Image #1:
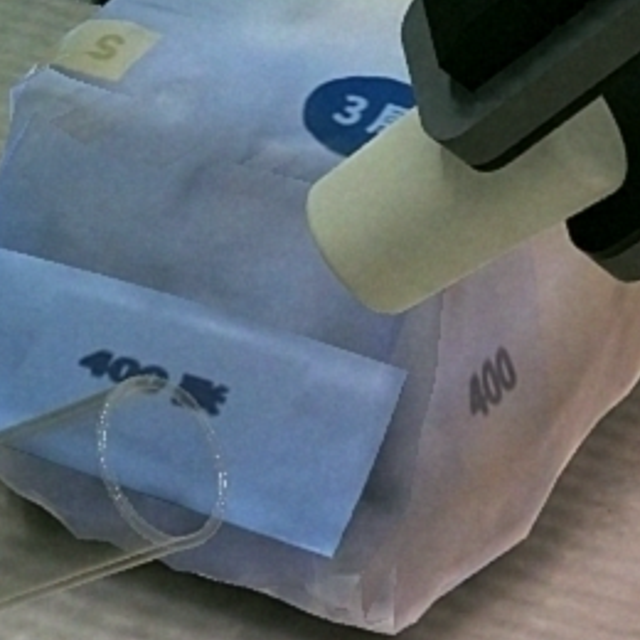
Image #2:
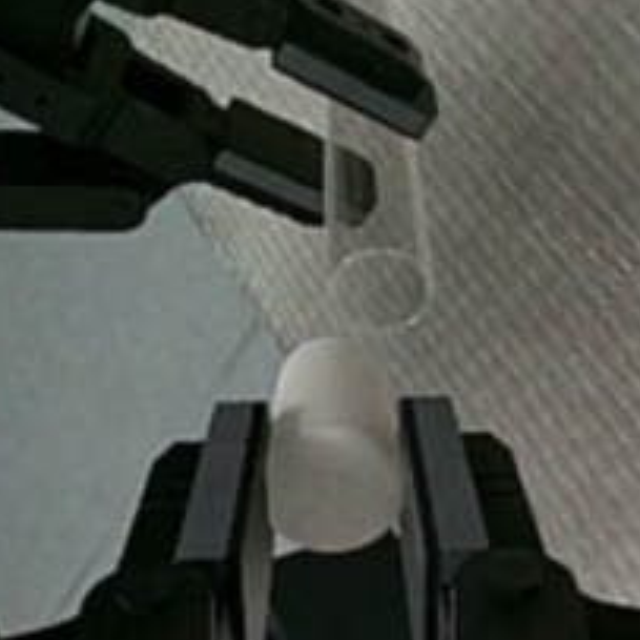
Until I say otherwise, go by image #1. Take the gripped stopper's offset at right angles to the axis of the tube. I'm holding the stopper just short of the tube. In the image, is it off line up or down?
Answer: up

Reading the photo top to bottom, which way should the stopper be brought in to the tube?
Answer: Toward the bottom

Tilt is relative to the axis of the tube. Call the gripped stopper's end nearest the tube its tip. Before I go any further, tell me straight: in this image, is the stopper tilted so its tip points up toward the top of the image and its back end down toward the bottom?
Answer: No

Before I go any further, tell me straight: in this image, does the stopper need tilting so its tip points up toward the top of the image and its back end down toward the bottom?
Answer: Yes

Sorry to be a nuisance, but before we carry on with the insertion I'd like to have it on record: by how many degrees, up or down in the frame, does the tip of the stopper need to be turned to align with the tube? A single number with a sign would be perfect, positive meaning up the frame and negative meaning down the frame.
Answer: +11°

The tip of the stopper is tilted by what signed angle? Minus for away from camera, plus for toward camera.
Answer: +9°
